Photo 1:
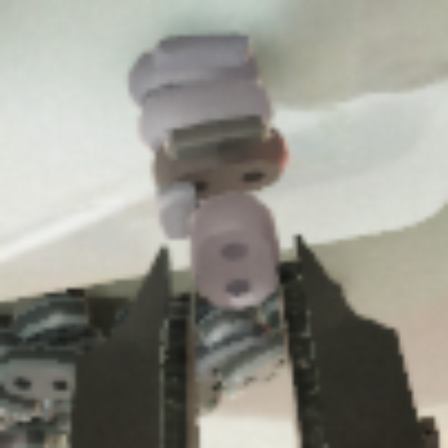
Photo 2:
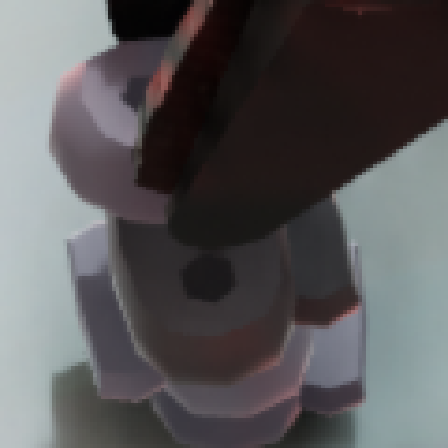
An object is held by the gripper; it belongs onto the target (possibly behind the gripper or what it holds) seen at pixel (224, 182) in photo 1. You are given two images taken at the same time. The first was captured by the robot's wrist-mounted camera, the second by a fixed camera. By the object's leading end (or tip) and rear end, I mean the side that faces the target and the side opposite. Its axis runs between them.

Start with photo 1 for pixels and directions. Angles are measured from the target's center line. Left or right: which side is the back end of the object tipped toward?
Left
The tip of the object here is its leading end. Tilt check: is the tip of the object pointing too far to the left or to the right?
right
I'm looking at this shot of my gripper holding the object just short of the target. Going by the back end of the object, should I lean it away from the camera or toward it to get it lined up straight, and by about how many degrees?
Away from the camera, 16°
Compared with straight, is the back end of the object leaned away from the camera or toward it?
Toward the camera
